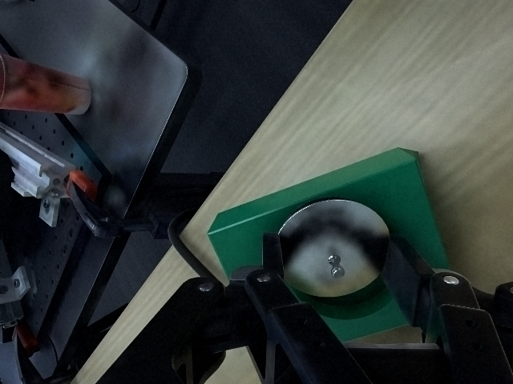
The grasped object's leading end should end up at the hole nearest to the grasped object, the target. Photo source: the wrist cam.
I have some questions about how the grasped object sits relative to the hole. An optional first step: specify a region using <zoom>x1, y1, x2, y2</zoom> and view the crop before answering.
<zoom>160, 90, 440, 370</zoom>
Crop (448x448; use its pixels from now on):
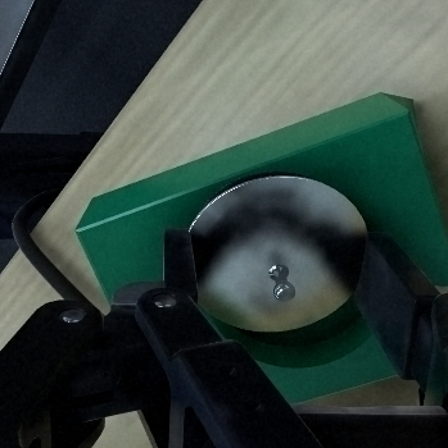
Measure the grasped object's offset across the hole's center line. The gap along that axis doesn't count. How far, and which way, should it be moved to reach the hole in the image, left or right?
4 mm right
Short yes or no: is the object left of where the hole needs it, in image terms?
Yes
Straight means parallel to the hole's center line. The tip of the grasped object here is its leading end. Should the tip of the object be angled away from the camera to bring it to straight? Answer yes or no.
yes
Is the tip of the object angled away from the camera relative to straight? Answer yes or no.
no
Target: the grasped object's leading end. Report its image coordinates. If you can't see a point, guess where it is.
[270, 243]
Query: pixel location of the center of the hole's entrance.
[296, 288]
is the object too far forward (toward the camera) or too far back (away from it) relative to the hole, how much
too far forward, 18 mm
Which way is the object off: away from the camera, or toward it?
toward
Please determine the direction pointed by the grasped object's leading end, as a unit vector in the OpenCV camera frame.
[0.01, -0.44, 0.90]
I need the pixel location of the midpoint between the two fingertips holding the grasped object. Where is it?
[270, 256]
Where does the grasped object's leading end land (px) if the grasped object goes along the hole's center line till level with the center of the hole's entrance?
[268, 236]
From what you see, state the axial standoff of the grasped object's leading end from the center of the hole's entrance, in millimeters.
5 mm
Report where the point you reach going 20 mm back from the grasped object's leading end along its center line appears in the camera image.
[283, 287]
